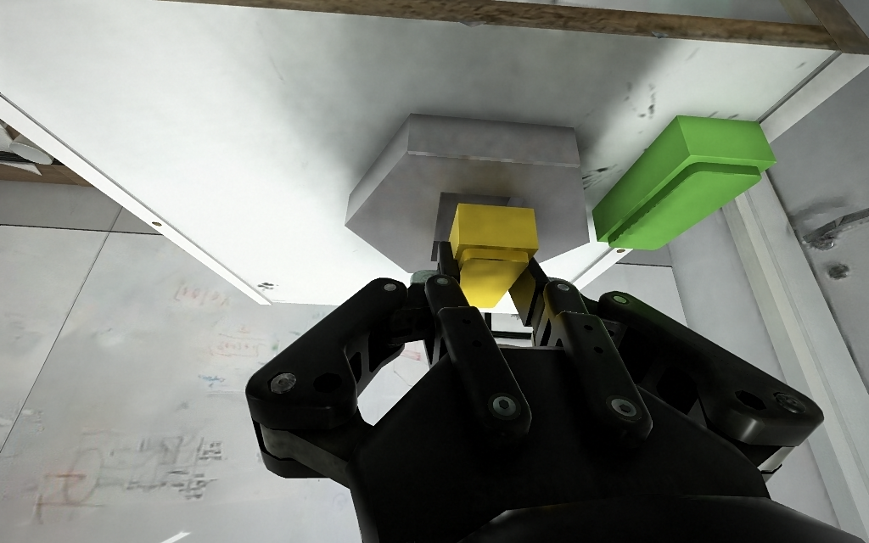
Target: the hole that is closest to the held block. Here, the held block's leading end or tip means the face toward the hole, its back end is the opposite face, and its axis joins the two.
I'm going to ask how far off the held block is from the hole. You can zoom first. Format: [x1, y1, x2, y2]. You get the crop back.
[410, 120, 620, 330]
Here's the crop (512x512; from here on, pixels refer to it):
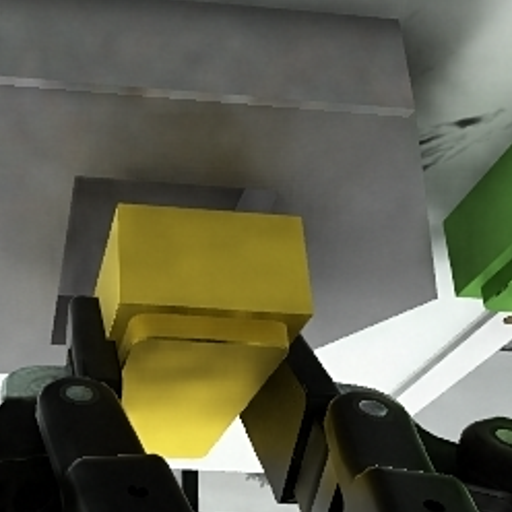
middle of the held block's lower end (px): (170, 301)
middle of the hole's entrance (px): (145, 281)
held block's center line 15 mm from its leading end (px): (172, 368)
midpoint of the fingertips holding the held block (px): (169, 342)
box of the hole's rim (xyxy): [50, 175, 279, 353]
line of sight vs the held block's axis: 61°
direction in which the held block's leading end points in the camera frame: [0.02, -0.91, 0.42]
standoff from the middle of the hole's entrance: 7.0 mm
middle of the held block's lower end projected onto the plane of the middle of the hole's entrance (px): (169, 272)
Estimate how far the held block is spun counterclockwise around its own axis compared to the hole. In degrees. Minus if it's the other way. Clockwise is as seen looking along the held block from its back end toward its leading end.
-1
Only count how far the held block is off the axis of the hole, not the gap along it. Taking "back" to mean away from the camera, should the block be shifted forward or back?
back
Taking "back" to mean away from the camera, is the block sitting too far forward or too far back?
too far forward
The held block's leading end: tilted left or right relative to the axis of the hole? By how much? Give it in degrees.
left, 1°
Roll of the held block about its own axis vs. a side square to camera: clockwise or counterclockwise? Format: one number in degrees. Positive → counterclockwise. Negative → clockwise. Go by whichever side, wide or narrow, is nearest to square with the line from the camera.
-13
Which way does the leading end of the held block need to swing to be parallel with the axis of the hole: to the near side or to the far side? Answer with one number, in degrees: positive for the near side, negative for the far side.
1
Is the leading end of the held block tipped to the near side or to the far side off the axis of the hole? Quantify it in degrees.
far side, 1°
